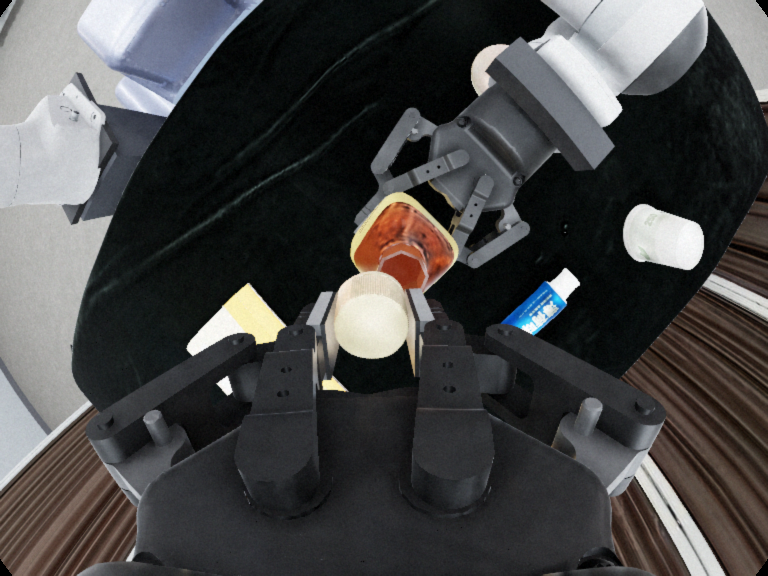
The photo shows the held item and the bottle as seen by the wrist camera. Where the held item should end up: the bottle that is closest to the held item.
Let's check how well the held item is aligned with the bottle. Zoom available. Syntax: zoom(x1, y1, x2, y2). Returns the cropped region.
zoom(300, 210, 470, 380)
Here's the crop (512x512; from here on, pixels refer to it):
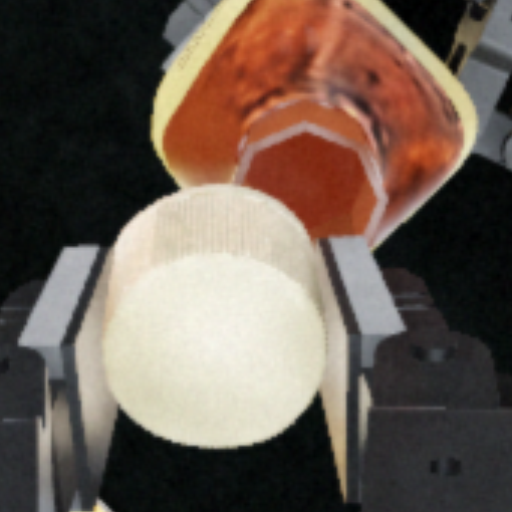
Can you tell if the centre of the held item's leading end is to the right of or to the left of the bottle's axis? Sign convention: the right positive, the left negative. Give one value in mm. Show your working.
Leading end at (214, 275), bottle at (306, 201)
Gap along the axis ≈ 3.2 mm
Pushed straight on, it lands at (216, 268)
Its miss has a component of 77.8 px to the left
Scale that way ≈ 6.55 px/mm
Offset = 77.8 / 6.55 = 11.9 mm
Answer: -11.9
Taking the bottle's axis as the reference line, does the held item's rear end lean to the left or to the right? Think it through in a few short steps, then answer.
Leading end at (214, 275)
20 mm back along its center line: (213, 337)
If it were straight, that would be at (200, 325)
The difference has a component of 15.0 px to the right
At about 7.52 px/mm, that's 15.0 / 7.52 = 2.0 mm
Its rear end leans asin(2.0 / 20) = 6° that way, so its leading end points to the left
Answer: right
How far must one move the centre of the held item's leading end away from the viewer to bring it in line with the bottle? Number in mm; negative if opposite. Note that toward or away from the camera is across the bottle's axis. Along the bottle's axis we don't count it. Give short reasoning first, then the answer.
Leading end at (214, 275), bottle at (306, 201)
Gap along the axis ≈ 3.2 mm
Pushed straight on, it lands at (216, 268)
Its miss has a component of 81.1 px away from the viewer
Scale that way ≈ 6.24 px/mm
Offset = 81.1 / 6.24 = 13.0 mm
Answer: -13.0
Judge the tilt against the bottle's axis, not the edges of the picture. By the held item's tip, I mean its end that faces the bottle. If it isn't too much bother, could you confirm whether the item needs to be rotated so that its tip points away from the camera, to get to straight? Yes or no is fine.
Yes
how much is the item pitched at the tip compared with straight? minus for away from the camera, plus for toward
+4°
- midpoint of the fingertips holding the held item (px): (216, 322)
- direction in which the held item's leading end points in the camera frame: [-0.03, -0.38, 0.93]
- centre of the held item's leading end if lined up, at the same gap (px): (306, 207)
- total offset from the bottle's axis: 17.6 mm
